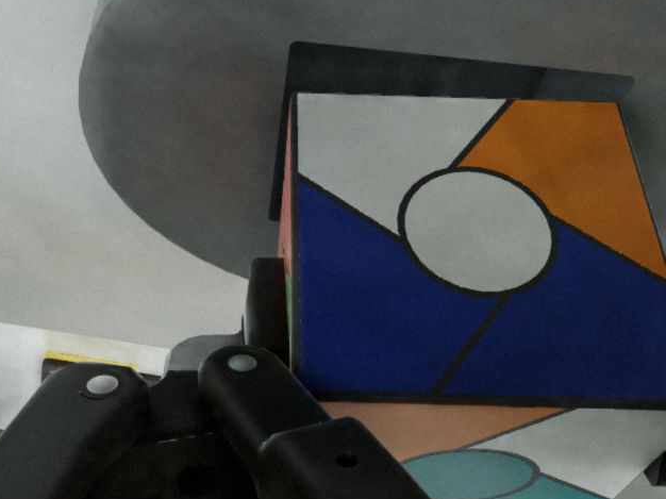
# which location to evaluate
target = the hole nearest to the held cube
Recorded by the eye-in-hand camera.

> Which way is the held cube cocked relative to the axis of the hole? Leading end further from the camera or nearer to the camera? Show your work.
Leading end at [426, 194]
50 mm back along its center line: [455, 434]
If it were straight, that would be at [430, 440]
The difference has a component of 5.8 px nearer to the camera
At about 1.94 px/mm, that's 5.8 / 1.94 = 3.0 mm
Its tail end leans asin(3.0 / 50) = 3° that way, so its leading end points further from the camera
Final answer: further

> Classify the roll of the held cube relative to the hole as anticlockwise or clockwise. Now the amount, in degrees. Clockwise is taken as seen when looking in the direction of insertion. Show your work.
Across its leading end, its midline runs from [282, 190] to [570, 198]
Matched to the hole, that would run from [282, 187] to [568, 201]
So it's rolled about 2° anticlockwise
Final answer: 2° anticlockwise

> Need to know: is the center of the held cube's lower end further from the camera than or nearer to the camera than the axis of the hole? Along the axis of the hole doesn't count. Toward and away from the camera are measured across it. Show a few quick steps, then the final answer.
Leading end at [426, 194], hole at [426, 159]
Gap along the axis ≈ 4.9 mm
Pushed straight in, it lands at [426, 174]
Its miss has a component of 15.2 px further from the camera
Scale that way ≈ 2.89 px/mm
Offset = 15.2 / 2.89 = 5.3 mm
Final answer: further

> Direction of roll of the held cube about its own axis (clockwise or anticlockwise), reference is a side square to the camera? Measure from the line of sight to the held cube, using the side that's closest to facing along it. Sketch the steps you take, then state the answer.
Across its leading end, its midline runs from [282, 190] to [570, 198]
Square to the camera, that would run from [285, 211] to [577, 176]
So it's rolled about 14° clockwise
Final answer: clockwise
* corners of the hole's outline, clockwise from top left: [290, 40], [637, 76], [528, 248], [267, 220]
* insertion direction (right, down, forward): [0.09, -0.84, 0.53]
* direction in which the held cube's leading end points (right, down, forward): [0.02, -0.80, 0.59]
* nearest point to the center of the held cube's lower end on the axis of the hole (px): [426, 179]
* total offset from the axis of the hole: 5.2 mm
